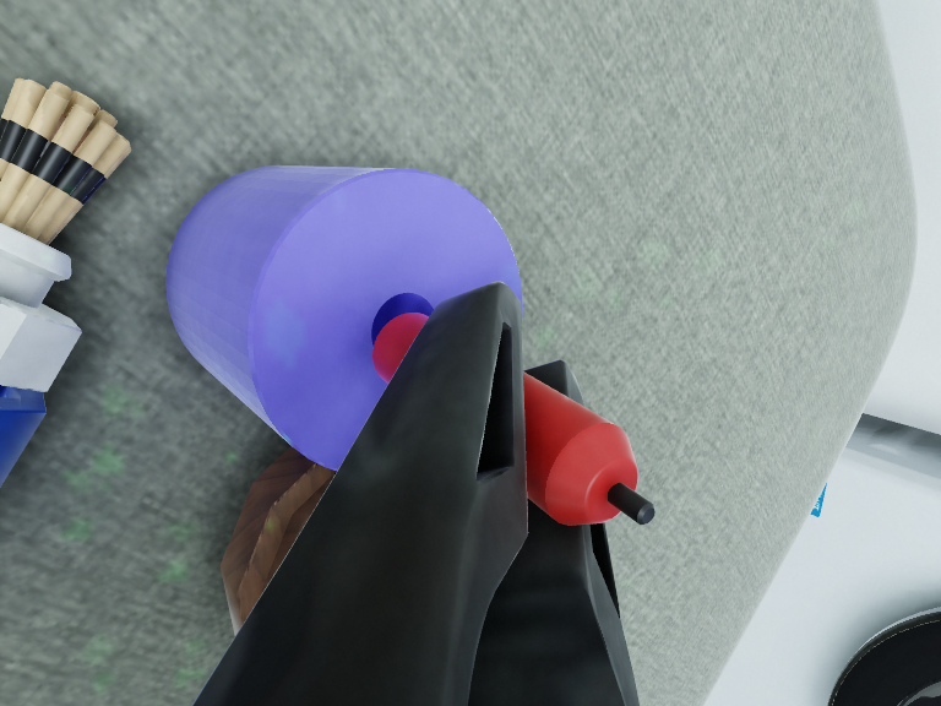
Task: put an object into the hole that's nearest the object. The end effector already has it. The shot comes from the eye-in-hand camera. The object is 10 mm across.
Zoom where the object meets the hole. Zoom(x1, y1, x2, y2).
zoom(130, 150, 620, 640)
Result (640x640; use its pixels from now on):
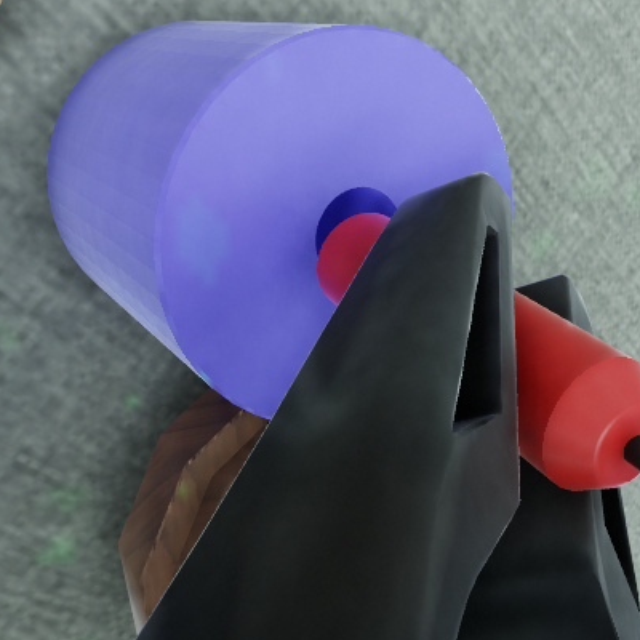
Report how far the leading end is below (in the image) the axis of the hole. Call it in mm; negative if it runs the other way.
+2.3
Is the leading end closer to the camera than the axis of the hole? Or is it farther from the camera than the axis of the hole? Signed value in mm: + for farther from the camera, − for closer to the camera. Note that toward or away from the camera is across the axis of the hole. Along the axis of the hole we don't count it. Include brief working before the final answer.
Leading end at (362, 260), hole at (359, 235)
Gap along the axis ≈ 8.7 mm
Pushed straight in, it lands at (320, 242)
Its miss has a component of 33.4 px closer to the camera
Scale that way ≈ 7.9 px/mm
Offset = 33.4 / 7.9 = 4.2 mm
=> -4.2
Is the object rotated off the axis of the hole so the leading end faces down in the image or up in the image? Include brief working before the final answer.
Leading end at (362, 260)
30 mm back along its center line: (553, 392)
If it were straight, that would be at (573, 353)
The difference has a component of 44.0 px down in the image
At about 13.87 px/mm, that's 44.0 / 13.87 = 3.2 mm
Its tail end leans asin(3.2 / 30) = 6° that way, so its leading end points up in the image
=> up
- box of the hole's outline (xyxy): [315, 186, 400, 283]
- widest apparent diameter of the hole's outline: 99 px
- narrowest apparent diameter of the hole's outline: 83 px
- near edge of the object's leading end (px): (321, 243)
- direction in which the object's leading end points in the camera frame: [-0.54, -0.32, 0.78]
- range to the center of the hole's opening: 9.6 cm
